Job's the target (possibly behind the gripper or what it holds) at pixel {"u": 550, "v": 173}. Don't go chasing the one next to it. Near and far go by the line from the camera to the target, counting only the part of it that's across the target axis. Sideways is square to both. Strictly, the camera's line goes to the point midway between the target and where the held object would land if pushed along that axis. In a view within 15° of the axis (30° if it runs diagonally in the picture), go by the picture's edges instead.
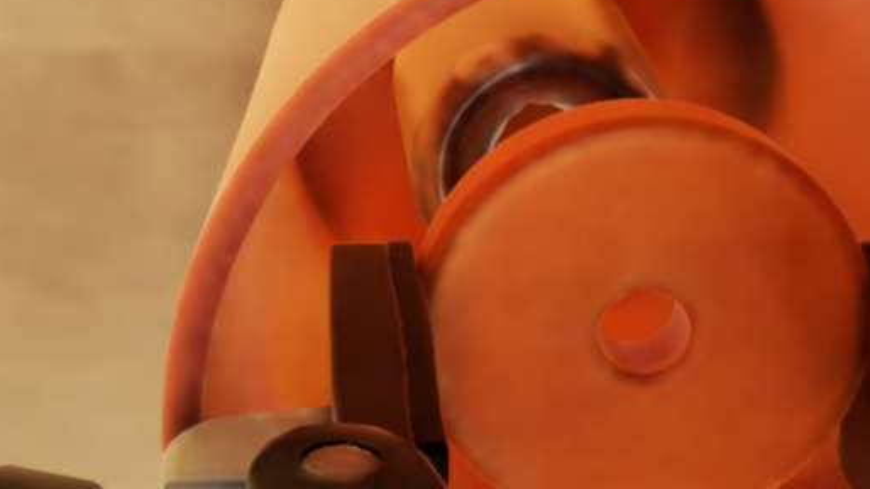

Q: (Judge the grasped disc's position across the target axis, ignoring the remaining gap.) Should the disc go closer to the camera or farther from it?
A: Closer

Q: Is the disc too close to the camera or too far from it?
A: Too far

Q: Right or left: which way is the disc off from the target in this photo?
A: It's off to the right.

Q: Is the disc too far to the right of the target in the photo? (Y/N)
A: Y

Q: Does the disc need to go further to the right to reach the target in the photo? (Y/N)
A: N
